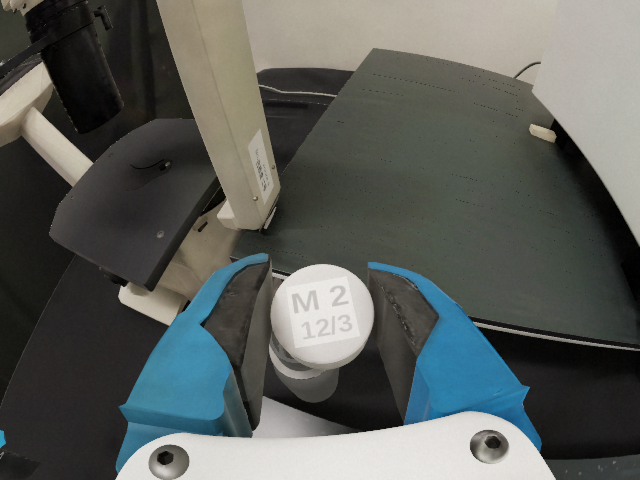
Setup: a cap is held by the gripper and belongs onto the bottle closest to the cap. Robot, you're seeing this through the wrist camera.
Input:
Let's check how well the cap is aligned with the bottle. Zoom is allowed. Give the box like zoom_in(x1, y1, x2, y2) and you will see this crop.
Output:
zoom_in(240, 240, 430, 430)
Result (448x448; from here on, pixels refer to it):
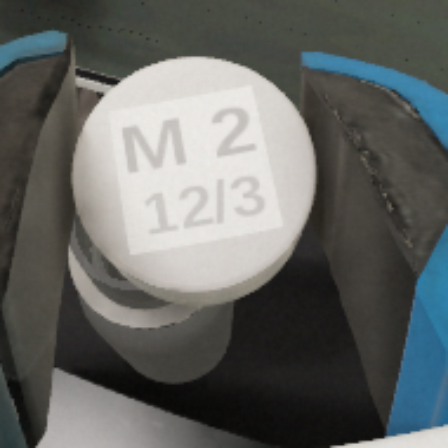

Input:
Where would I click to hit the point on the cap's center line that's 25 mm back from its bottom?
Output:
[193, 171]

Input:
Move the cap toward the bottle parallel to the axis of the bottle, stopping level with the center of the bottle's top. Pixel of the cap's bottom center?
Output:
[203, 251]

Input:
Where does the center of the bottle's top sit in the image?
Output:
[135, 222]

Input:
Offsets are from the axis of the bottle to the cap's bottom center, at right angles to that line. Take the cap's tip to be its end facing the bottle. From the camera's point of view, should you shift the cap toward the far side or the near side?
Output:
The far side

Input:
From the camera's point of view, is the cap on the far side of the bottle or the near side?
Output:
The near side

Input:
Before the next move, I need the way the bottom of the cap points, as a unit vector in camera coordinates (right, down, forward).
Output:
[0.05, 0.46, 0.88]

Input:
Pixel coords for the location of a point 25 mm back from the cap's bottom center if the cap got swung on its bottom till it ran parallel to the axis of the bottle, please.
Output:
[195, 148]

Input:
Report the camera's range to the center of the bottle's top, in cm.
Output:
17.5 cm

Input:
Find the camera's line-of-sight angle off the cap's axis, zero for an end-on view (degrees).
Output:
11°

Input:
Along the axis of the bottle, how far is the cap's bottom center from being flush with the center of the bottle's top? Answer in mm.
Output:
36.3 mm

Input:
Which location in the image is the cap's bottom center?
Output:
[199, 201]

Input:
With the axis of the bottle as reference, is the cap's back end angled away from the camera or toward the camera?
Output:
toward

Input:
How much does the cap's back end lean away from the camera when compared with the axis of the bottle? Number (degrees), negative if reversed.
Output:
-9

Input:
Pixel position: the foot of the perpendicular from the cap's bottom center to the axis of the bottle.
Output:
[116, 165]
